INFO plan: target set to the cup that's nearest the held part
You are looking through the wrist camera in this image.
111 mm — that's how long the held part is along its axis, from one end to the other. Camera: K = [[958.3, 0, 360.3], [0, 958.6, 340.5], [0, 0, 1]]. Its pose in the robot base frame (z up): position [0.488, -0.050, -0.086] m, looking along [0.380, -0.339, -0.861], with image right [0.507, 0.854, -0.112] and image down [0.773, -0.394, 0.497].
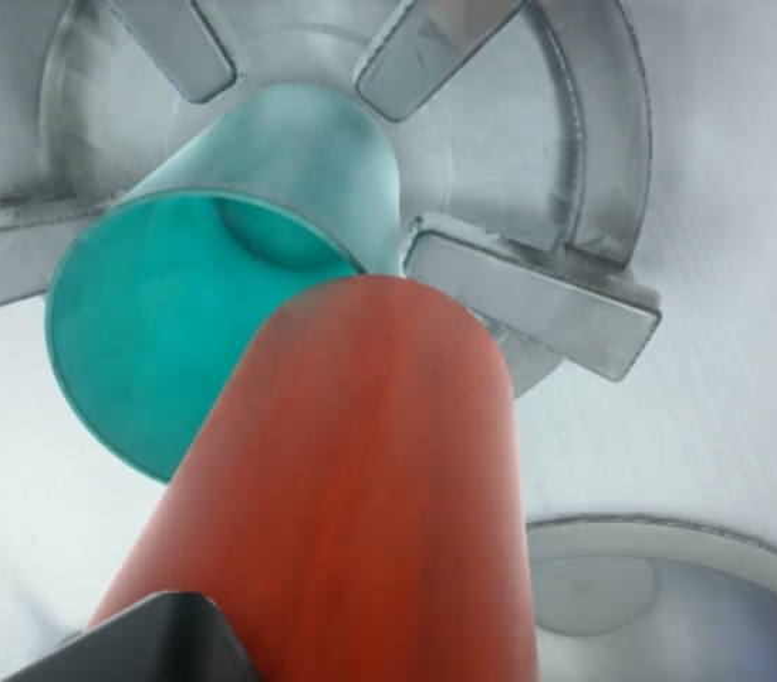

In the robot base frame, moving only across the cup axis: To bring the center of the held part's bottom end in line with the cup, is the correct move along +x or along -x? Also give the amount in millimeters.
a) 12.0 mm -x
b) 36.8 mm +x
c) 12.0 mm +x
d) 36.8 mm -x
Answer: a

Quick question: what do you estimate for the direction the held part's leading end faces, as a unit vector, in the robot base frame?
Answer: [0.12, -0.08, -0.99]

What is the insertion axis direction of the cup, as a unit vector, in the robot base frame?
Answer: [0.00, 0.00, -1.00]

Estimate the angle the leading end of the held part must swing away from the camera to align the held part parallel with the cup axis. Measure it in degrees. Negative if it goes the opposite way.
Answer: -8

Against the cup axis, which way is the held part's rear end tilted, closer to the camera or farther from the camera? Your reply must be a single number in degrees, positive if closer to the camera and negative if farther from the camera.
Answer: 8

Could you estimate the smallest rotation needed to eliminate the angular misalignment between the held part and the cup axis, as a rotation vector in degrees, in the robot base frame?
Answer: [5, 7, 0]

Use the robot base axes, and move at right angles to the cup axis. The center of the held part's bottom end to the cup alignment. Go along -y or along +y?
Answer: -y
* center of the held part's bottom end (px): (373,406)
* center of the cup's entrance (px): (219,359)
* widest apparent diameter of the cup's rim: 348 px
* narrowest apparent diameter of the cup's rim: 285 px
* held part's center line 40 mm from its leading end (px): (333,606)
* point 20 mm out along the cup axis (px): (176,449)
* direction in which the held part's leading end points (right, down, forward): [0.10, -0.37, 0.92]
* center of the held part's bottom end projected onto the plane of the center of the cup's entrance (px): (378,378)
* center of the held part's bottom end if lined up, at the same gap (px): (206,386)
